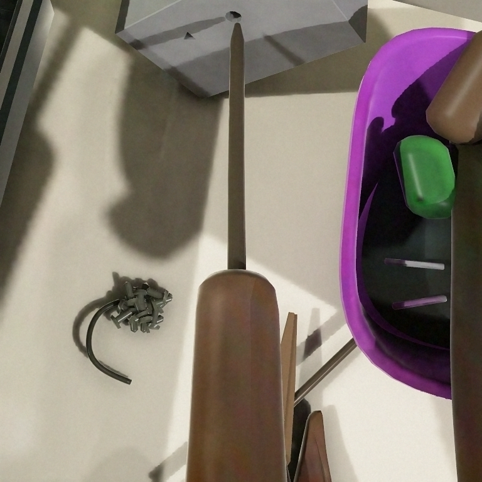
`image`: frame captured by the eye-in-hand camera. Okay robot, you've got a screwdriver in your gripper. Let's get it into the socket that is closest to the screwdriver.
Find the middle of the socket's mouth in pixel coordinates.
(233,16)
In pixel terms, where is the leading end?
(237,25)
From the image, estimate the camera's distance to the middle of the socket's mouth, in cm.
23.1 cm
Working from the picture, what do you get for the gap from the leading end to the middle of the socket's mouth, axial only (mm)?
6.0
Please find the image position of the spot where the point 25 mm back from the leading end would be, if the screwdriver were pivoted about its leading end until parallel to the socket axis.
(229,81)
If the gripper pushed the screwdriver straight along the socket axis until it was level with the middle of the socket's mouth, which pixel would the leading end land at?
(239,12)
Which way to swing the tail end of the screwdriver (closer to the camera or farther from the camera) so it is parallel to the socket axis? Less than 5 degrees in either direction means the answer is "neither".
Farther
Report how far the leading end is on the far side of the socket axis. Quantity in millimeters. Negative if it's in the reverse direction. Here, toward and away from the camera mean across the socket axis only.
-3.1
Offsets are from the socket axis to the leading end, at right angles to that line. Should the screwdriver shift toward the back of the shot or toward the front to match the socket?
Toward the back
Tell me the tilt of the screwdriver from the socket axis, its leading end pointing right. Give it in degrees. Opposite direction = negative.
-5
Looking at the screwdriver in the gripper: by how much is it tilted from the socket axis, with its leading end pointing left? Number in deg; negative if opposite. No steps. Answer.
5
